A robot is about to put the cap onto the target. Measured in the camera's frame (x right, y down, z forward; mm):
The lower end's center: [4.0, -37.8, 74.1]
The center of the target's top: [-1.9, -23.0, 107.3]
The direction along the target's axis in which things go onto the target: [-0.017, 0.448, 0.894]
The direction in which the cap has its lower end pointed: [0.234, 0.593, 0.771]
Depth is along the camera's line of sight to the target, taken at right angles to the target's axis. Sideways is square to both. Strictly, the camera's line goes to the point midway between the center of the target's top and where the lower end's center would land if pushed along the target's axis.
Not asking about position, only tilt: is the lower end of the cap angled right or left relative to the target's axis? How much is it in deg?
15° right

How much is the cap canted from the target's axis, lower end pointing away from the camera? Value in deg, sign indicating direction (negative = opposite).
-11

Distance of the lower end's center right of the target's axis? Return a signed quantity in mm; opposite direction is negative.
5.4

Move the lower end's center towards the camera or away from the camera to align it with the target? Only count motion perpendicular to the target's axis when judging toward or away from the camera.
away
